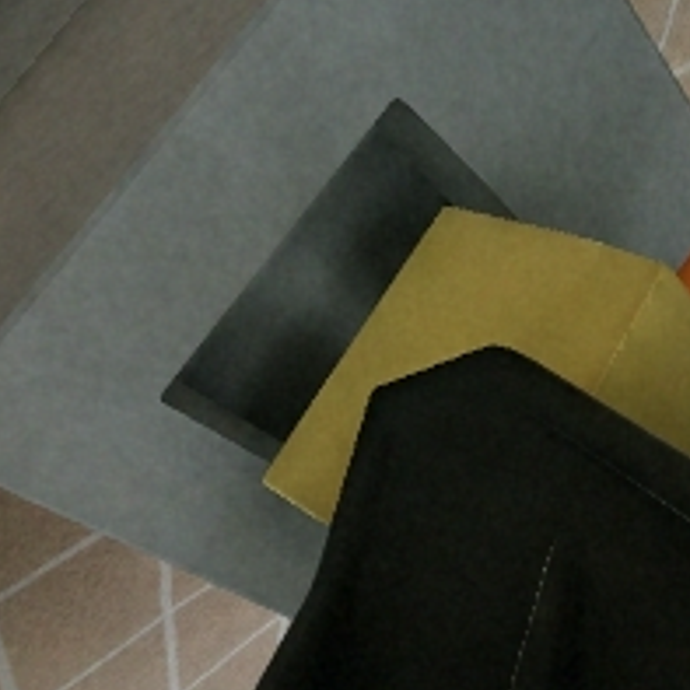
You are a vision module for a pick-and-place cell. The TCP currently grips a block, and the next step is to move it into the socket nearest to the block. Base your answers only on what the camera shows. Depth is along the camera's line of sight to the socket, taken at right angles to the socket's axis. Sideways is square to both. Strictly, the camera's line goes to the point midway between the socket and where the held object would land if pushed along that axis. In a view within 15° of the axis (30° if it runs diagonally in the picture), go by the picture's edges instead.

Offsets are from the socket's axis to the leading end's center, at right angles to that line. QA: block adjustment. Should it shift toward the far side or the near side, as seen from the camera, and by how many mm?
Near side, 8 mm
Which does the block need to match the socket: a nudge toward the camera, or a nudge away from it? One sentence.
It needs a nudge toward the camera.
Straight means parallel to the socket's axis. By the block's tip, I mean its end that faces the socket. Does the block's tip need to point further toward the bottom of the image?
No
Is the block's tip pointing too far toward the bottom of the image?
Yes
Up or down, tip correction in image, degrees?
Up 8°
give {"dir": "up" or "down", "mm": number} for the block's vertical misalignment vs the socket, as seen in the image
{"dir": "down", "mm": 4}
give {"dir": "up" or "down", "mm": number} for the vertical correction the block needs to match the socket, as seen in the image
{"dir": "up", "mm": 4}
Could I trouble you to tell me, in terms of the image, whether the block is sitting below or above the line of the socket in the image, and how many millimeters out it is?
Below, 4 mm
